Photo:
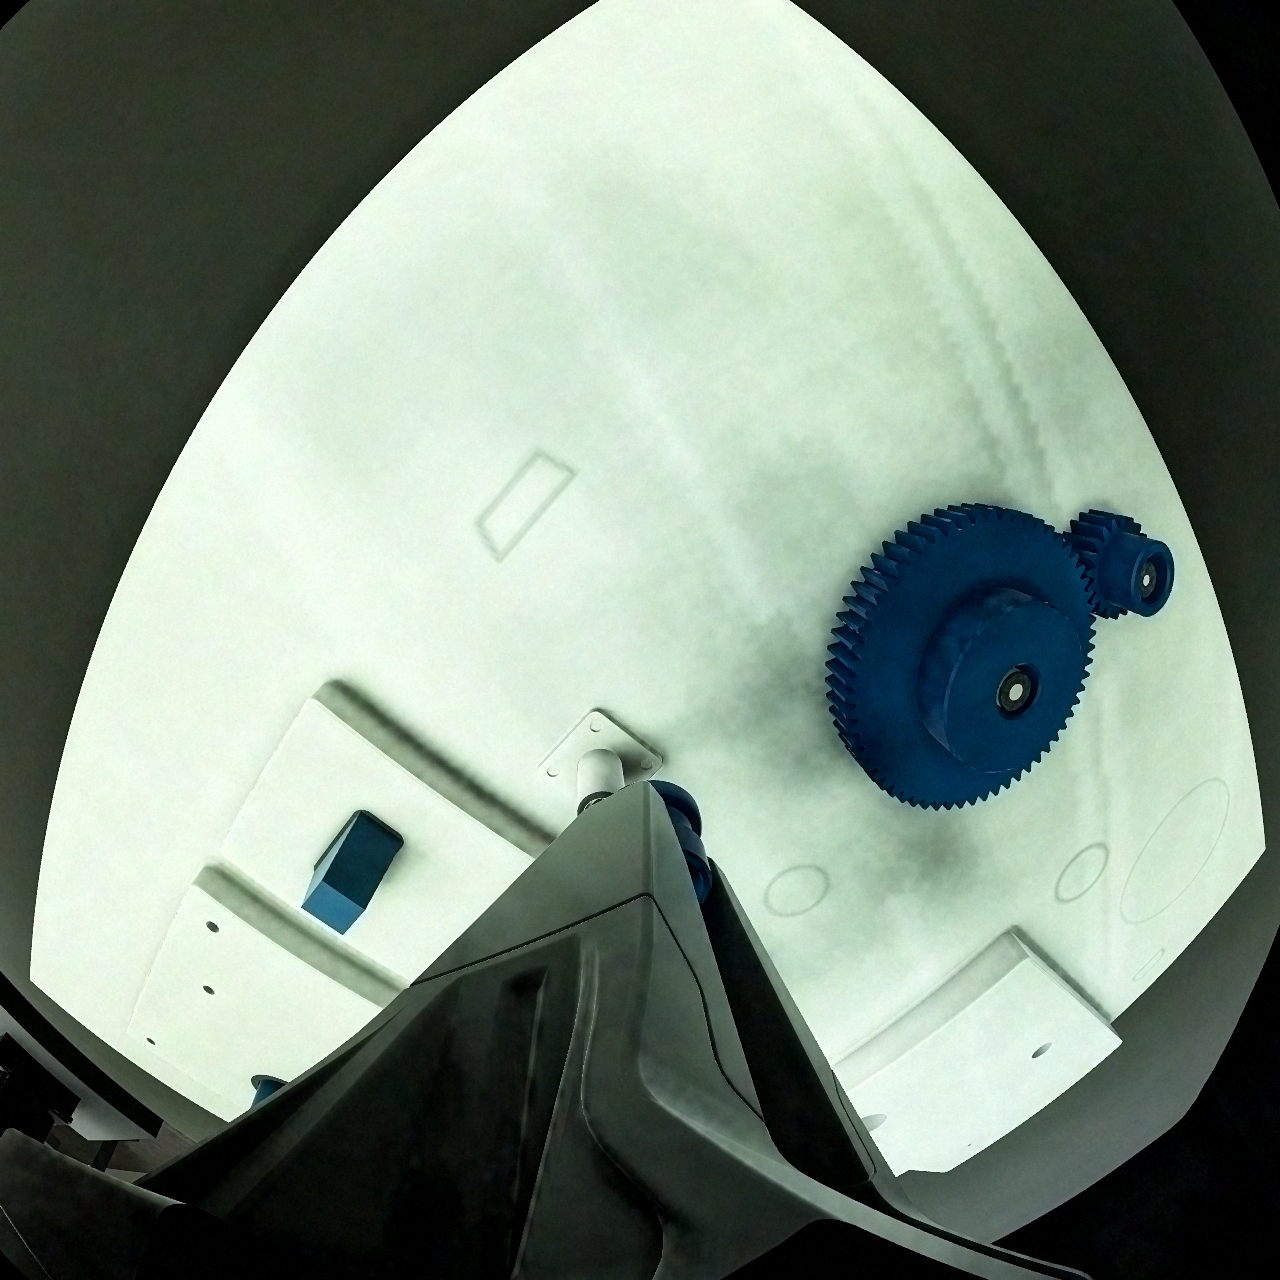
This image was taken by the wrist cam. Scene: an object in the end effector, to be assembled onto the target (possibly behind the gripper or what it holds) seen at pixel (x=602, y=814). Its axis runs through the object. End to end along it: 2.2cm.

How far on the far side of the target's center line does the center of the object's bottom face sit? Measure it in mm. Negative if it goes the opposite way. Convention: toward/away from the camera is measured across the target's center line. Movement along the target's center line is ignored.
-4.5
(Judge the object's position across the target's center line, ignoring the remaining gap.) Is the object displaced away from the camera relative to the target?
No
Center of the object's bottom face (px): (650, 819)
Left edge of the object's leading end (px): (599, 825)
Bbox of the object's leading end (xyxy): [599, 778, 699, 857]
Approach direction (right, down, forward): [-0.09, -0.30, 0.95]
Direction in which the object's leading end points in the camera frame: [-0.07, -0.32, 0.94]
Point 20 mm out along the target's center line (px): (608, 894)
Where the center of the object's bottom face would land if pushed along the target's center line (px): (643, 786)
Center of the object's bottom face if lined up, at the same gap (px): (605, 849)
